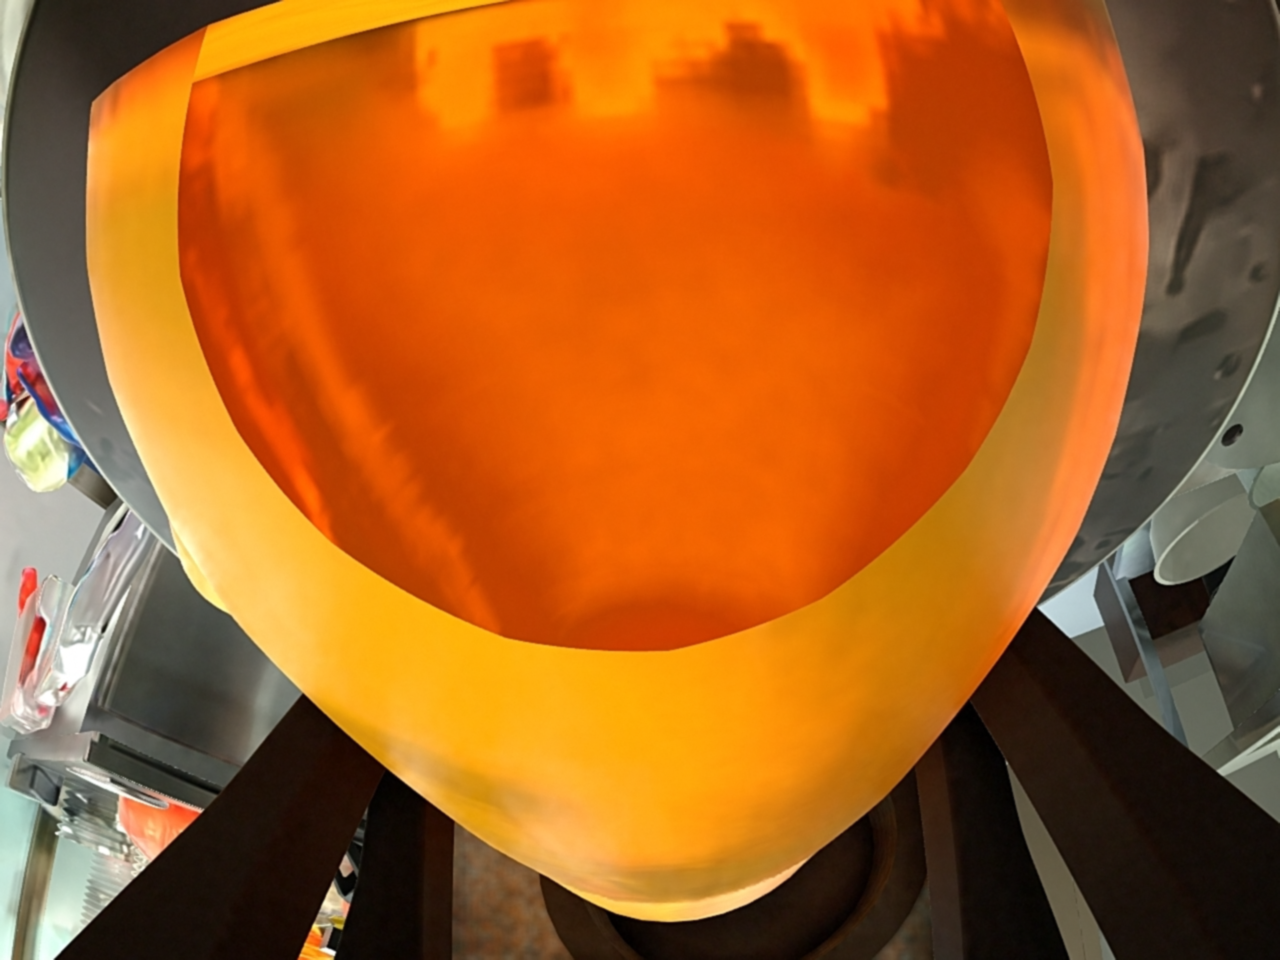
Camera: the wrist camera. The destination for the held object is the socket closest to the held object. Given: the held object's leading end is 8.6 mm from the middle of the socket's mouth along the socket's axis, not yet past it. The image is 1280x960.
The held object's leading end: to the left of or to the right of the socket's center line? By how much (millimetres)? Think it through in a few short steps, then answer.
Leading end at [686, 783], socket at [737, 842]
Gap along the axis ≈ 8.6 mm
Pushed straight in, it lands at [689, 796]
Its miss has a component of 46.4 px to the left
Scale that way ≈ 6.44 px/mm
Offset = 46.4 / 6.44 = 7.2 mm
So: left, 7.2 mm

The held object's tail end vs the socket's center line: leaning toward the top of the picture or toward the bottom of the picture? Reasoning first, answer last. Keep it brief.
Leading end at [686, 783]
50 mm back along its center line: [664, 564]
If it were straight, that would be at [650, 634]
The difference has a component of 72.1 px toward the top of the picture
At about 10.59 px/mm, that's 72.1 / 10.59 = 6.8 mm
Its tail end leans asin(6.8 / 50) = 8° that way, so its leading end points toward the bottom of the picture
So: up

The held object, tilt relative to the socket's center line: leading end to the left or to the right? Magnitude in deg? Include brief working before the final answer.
Leading end at [686, 783]
50 mm back along its center line: [664, 564]
If it were straight, that would be at [650, 634]
The difference has a component of 14.3 px to the right
At about 12.25 px/mm, that's 14.3 / 12.25 = 1.2 mm
Its tail end leans asin(1.2 / 50) = 1° that way, so its leading end points to the left
So: left, 1°

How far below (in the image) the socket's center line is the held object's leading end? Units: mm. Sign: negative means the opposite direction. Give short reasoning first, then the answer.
Leading end at [686, 783], socket at [737, 842]
Gap along the axis ≈ 8.6 mm
Pushed straight in, it lands at [689, 796]
Its miss has a component of 48.9 px toward the top of the picture
Scale that way ≈ 6.05 px/mm
Offset = 48.9 / 6.05 = 8.1 mm
So: -8.1
